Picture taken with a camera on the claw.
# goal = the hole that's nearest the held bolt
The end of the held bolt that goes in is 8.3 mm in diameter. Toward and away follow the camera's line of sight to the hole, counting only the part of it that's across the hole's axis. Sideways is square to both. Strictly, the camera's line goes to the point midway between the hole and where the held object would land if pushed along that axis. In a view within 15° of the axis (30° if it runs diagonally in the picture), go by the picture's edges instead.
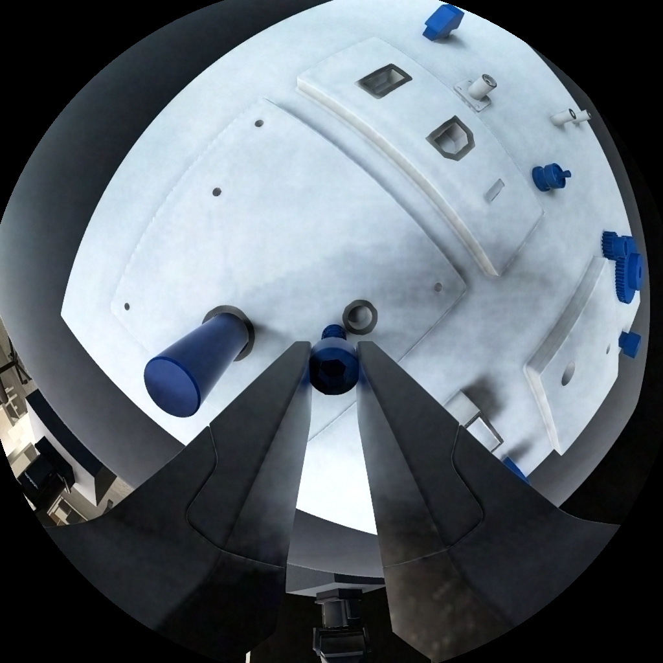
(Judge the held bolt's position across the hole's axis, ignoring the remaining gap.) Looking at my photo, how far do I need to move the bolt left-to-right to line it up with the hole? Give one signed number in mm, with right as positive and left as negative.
+10.9 mm
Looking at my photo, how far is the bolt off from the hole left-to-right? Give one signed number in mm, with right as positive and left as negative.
-10.9 mm
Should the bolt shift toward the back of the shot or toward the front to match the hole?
Toward the front
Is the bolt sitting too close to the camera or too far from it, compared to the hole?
Too far
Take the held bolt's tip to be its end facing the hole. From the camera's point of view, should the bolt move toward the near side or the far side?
Toward the near side.
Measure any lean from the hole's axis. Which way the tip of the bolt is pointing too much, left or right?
It points too much to the right.
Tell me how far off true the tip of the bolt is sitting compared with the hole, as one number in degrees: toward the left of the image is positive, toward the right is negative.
-4°
